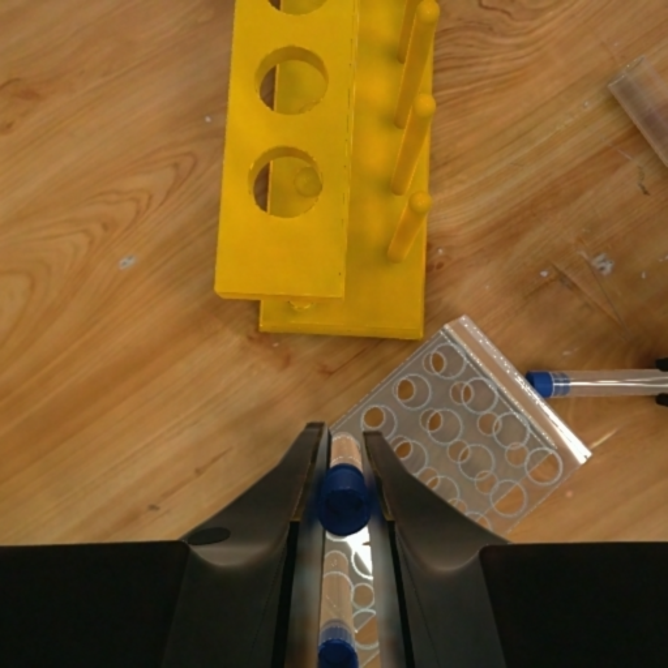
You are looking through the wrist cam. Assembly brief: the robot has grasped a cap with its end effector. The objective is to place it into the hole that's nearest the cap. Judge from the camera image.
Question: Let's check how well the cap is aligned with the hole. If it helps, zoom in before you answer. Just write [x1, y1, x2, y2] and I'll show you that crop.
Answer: [280, 400, 420, 540]
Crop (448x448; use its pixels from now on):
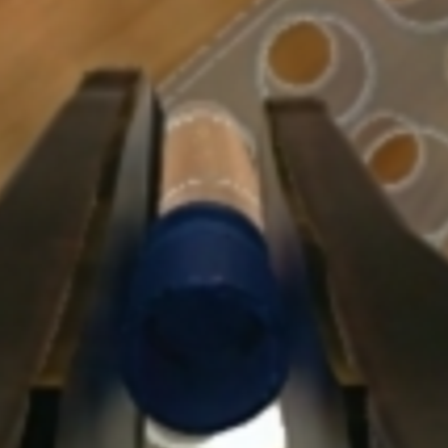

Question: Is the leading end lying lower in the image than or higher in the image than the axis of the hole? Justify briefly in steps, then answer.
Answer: Leading end at (204, 251), hole at (209, 242)
Gap along the axis ≈ 14.6 mm
Pushed straight in, it lands at (203, 217)
Its miss has a component of 24.4 px toward the top of the picture
Scale that way ≈ 10.73 px/mm
Offset = 24.4 / 10.73 = 2.3 mm
=> higher

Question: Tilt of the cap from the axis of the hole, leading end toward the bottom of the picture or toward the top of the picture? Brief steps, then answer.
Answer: Leading end at (204, 251)
10 mm back along its center line: (204, 313)
If it were straight, that would be at (205, 279)
The difference has a component of 35.5 px toward the bottom of the picture
At about 12.93 px/mm, that's 35.5 / 12.93 = 2.7 mm
Its rear end leans asin(2.7 / 10) = 16° that way, so its leading end points toward the top of the picture
=> up
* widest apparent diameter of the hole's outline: 122 px
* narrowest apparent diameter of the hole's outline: 118 px
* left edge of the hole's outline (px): (149, 241)
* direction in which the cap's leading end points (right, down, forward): [0.03, -0.19, 0.98]
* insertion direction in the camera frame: [0.02, 0.08, 1.00]
